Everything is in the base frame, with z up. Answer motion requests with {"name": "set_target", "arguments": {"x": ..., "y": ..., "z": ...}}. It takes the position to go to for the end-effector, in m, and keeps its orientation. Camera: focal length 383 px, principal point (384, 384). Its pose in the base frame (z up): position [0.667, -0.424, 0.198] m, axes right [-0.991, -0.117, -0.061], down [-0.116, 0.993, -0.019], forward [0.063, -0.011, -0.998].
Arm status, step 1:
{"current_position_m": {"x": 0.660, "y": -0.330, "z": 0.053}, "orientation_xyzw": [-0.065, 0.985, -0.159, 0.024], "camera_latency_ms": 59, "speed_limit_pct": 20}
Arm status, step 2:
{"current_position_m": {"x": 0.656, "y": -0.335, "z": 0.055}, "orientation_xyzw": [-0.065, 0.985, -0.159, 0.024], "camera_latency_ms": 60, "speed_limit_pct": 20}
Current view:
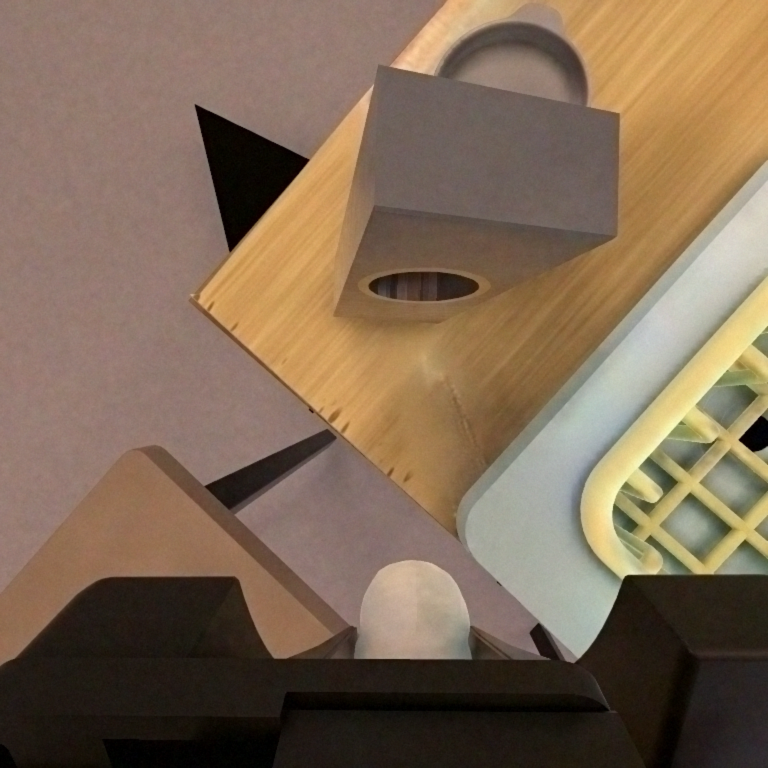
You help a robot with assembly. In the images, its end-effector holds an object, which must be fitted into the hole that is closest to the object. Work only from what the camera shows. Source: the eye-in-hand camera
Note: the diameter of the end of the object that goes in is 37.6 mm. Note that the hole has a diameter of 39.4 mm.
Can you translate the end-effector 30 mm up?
{"name": "set_target", "arguments": {"x": 0.656, "y": -0.335, "z": 0.085}}

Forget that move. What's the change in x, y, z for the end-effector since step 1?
{"x": -0.004, "y": -0.005, "z": 0.002}
